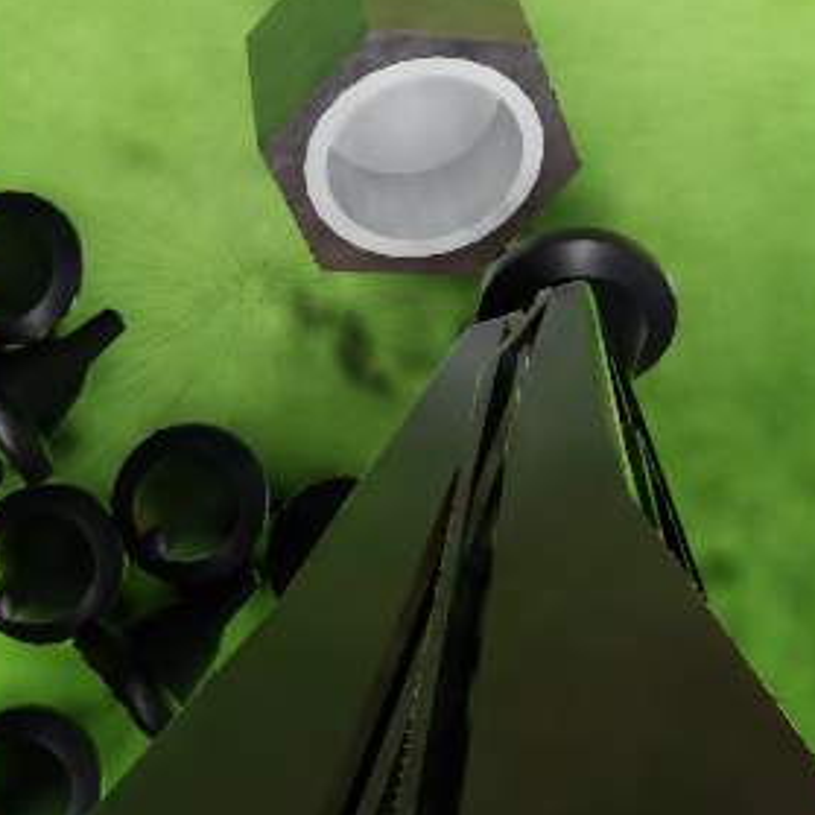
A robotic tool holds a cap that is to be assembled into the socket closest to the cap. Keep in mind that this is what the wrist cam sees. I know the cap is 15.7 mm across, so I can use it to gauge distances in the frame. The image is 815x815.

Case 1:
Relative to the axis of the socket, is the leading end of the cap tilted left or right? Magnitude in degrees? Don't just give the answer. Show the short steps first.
Leading end at (575, 297)
10 mm back along its center line: (582, 386)
If it were straight, that would be at (607, 384)
The difference has a component of 24.4 px left
At about 13.46 px/mm, that's 24.4 / 13.46 = 1.8 mm
Its tail end leans asin(1.8 / 10) = 10° that way, so its leading end points right
=> 10° right

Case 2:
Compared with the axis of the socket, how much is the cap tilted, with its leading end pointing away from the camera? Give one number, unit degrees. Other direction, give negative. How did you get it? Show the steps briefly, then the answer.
If it were straight, the cap would be seen about 43° from end-on
It's seen about 41° from end-on
Its tail end leans 43 - 41 = 2° toward the camera, so its leading end points away from the camera
=> 2

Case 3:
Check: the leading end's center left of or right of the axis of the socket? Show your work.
Leading end at (575, 297), socket at (426, 160)
Gap along the axis ≈ 17.2 mm
Pushed straight in, it lands at (530, 172)
Its miss has a component of 95.7 px right
Scale that way ≈ 11.4 px/mm
Offset = 95.7 / 11.4 = 8.4 mm
=> Right

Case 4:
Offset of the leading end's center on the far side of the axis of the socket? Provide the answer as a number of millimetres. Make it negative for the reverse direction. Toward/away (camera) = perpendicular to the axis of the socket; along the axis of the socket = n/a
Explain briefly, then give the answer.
Leading end at (575, 297), socket at (426, 160)
Gap along the axis ≈ 17.2 mm
Pushed straight in, it lands at (530, 172)
Its miss has a component of 43.9 px away from the camera
Scale that way ≈ 9.11 px/mm
Offset = 43.9 / 9.11 = 4.8 mm
=> 4.8

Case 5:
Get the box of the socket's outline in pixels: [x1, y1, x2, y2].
[325, 75, 523, 240]
